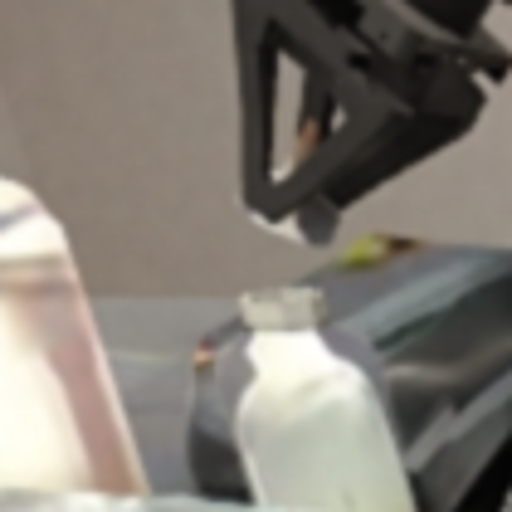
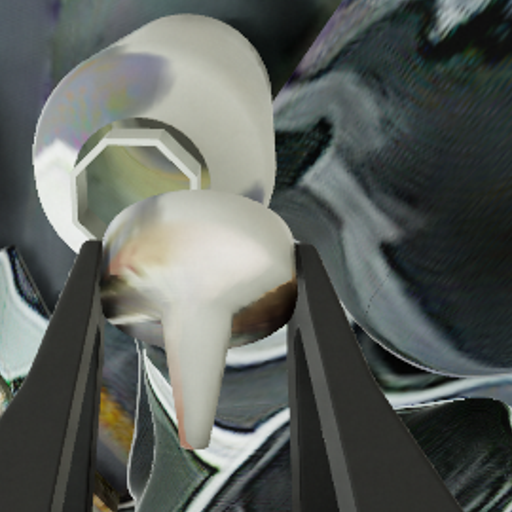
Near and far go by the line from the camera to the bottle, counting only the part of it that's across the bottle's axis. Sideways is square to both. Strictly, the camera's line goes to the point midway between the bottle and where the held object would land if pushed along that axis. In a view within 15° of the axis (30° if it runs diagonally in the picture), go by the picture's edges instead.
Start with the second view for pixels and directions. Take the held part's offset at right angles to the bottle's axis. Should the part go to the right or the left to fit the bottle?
It should go to the left.
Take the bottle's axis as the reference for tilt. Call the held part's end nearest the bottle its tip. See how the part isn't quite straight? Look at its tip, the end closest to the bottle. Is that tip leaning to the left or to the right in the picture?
Left
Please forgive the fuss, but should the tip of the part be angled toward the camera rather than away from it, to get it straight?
No
